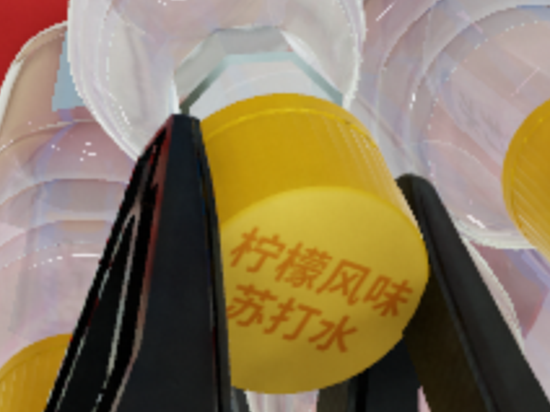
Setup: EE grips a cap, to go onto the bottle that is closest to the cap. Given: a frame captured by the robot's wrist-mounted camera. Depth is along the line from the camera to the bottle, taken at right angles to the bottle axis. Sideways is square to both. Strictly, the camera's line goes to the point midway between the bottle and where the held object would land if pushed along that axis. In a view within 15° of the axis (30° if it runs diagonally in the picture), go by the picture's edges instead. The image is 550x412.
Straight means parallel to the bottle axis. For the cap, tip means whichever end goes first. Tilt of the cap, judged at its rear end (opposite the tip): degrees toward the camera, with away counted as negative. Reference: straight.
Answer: -14°

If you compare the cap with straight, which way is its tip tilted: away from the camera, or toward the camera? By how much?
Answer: Toward the camera, 14 degrees

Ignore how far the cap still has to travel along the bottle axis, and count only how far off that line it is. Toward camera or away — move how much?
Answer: 2.6 mm toward the camera.

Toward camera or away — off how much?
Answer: 2.6 mm away from the camera.

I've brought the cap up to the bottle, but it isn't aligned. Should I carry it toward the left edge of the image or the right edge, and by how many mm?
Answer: The right edge, 2.4 mm

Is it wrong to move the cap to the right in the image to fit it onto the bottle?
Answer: No
